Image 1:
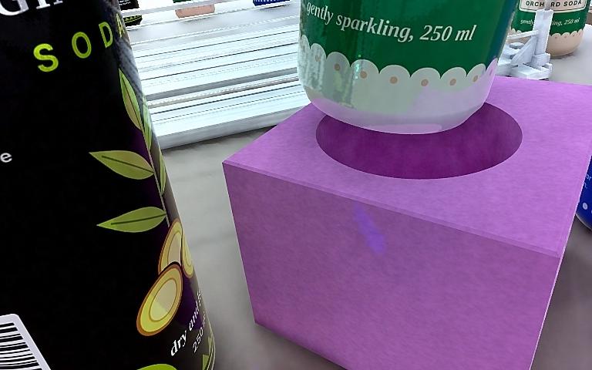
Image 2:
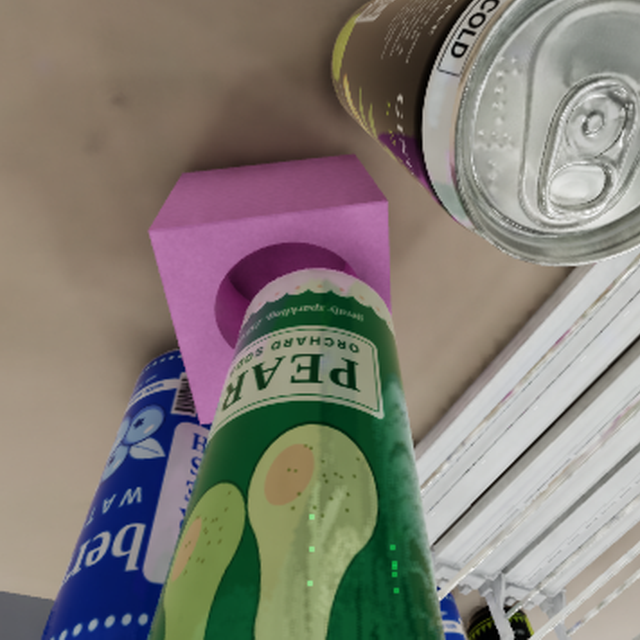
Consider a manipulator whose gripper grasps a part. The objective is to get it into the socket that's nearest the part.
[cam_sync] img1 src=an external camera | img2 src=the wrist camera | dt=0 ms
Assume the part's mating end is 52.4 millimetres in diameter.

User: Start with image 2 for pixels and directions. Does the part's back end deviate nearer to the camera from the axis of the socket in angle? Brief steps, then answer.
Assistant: If it were straight, the part would be seen about 37° from end-on
It's seen about 40° from end-on
Its back end leans 40 - 37 = 3° further from the camera, so its leading end points nearer to the camera
Answer: No

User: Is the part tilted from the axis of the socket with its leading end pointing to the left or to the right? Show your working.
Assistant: Leading end at [319, 321]
50 mm back along its center line: [311, 449]
If it were straight, that would be at [340, 439]
The difference has a component of 29.7 px to the left
At about 3.9 px/mm, that's 29.7 / 3.9 = 7.6 mm
Its back end leans asin(7.6 / 50) = 9° that way, so its leading end points to the right
Answer: Right

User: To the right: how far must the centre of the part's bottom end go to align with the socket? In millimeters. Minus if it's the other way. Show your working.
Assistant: Leading end at [319, 321], socket at [291, 308]
Gap along the axis ≈ 6.7 mm
Pushed straight in, it lands at [317, 310]
Its miss has a component of 25.6 px to the right
Scale that way ≈ 2.69 px/mm
Offset = 25.6 / 2.69 = 9.5 mm
Answer: -9.5

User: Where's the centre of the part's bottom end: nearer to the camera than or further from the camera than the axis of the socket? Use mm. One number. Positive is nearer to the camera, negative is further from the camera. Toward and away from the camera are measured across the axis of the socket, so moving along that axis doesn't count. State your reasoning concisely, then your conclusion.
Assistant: Image 2: leading end at [319, 321], socket at [291, 308]
Image 1: leading end at [386, 97], socket at [413, 127]
Let g be the gap along the axis, d the offset away from image 2's camera, and s the offset to the right in image 2
s ≈ 9.5 mm
In image 2 it looks 5.6 mm out along the axis: 0.57 g + 0.82 d - 0.04 s = 5.6
In image 1 it looks 8.6 mm out along the axis: 0.9 g + 0.4 d + 0.15 s = 8.6
Solving: g = 6.8 mm, d = 2.5 mm
Answer: -2.5
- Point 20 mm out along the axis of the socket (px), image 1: [417, 56]
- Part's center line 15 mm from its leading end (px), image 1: [396, 45]
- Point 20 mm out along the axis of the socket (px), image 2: [294, 344]
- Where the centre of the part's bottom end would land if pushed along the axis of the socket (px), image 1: [386, 118]

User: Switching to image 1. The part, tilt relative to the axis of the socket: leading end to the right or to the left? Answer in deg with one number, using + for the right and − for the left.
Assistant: -9

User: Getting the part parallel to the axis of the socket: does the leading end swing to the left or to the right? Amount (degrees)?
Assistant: Right, 9 degrees

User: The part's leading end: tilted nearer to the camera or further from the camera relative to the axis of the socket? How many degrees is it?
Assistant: Further, 1 degree
